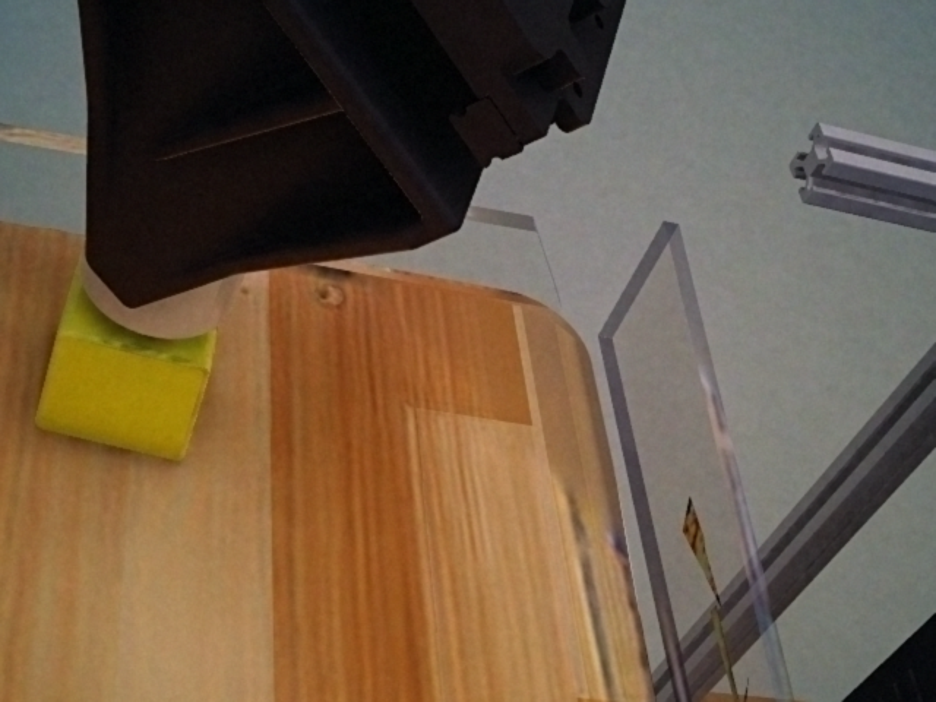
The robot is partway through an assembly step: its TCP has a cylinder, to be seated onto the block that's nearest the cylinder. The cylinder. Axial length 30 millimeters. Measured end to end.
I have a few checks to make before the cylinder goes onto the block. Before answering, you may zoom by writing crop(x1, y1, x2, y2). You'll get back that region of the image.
crop(0, 90, 350, 440)
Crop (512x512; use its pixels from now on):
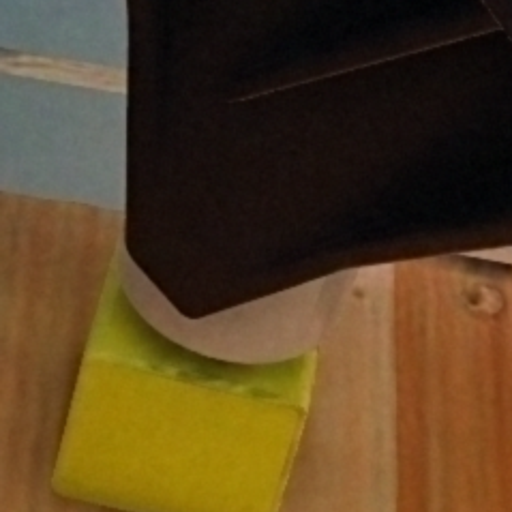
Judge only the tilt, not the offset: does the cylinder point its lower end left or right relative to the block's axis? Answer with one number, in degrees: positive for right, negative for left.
-1
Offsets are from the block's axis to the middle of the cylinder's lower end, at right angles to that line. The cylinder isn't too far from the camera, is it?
No, it isn't.
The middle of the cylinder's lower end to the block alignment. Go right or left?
left
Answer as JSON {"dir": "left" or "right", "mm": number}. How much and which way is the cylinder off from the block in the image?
{"dir": "right", "mm": 0.9}
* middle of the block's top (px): (217, 299)
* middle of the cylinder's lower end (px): (230, 282)
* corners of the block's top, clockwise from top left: (128, 197), (335, 250), (311, 406), (88, 353)
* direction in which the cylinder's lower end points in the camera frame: [-0.37, 0.65, 0.66]
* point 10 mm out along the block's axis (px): (233, 246)
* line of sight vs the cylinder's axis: 46°
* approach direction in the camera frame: [-0.35, 0.65, 0.67]
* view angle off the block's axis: 45°
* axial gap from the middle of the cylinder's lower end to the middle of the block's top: 5.8 mm
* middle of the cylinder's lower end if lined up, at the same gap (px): (227, 268)
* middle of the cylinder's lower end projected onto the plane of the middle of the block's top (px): (221, 313)
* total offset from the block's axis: 2.4 mm
